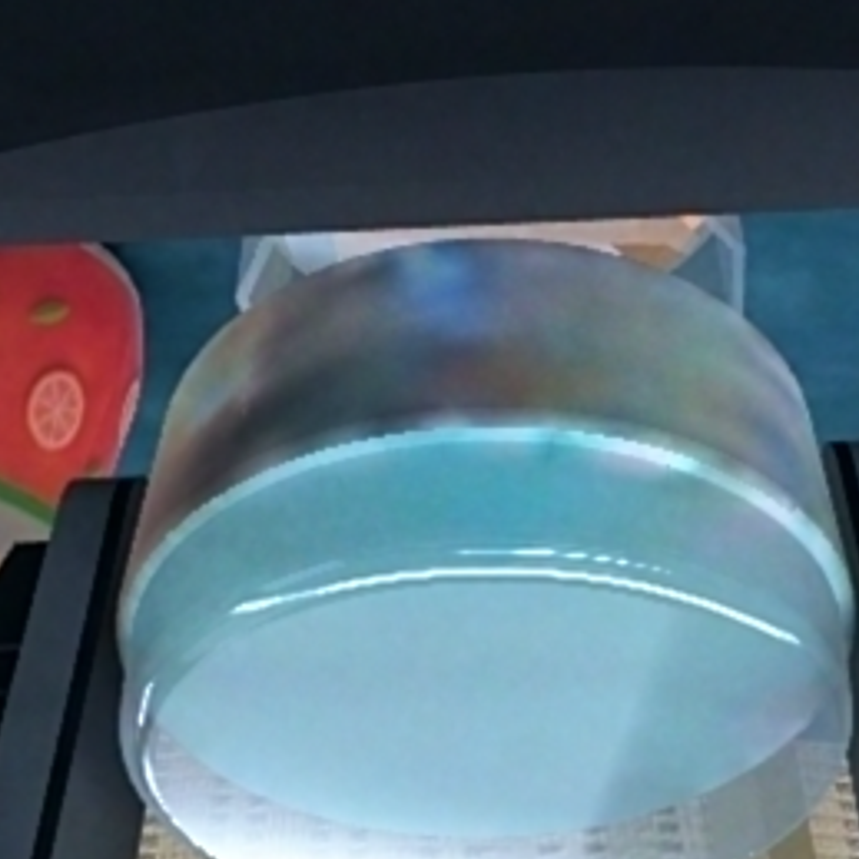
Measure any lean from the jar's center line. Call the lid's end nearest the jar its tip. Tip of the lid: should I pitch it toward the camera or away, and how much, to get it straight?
Toward, 10.9°
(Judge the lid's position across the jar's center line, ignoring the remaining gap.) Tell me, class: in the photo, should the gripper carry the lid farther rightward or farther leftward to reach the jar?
It should carry it farther rightward.
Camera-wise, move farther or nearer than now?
Farther
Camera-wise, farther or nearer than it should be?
Nearer
